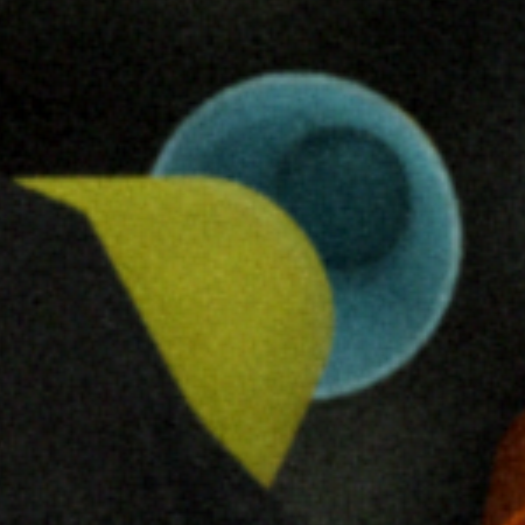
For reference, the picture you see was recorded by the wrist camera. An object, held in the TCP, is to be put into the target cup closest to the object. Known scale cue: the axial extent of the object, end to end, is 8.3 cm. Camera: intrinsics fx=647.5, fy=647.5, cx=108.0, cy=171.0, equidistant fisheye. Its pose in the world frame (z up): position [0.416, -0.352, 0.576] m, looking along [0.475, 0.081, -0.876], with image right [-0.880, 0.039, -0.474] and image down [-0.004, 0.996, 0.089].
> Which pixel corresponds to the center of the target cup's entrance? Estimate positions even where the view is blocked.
(292, 243)
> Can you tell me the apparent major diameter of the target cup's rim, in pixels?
310 px
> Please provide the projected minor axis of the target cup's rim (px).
296 px
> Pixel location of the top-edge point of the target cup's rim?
(297, 82)
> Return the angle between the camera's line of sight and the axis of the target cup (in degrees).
17 degrees
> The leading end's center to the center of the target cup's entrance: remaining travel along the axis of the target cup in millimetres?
Hard to tell at this size: about 10 to 26 mm. A closer look would settle it.
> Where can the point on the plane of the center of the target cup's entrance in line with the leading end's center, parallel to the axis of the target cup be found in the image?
(241, 279)
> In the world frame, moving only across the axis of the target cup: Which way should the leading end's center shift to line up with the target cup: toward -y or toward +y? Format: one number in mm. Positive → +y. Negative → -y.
-9.3
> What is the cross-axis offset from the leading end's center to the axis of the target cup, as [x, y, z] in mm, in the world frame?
[-12.4, -9.3, 0.0]
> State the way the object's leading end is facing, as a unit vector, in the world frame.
[-0.16, -0.05, -0.99]
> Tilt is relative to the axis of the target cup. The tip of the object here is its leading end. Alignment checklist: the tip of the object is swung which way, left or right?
right
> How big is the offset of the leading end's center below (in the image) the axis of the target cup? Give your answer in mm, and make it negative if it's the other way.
+9.9
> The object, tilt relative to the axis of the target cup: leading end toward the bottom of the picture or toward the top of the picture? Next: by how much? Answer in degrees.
up, 3 degrees
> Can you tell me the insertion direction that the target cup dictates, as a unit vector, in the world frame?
[0.00, 0.00, -1.00]
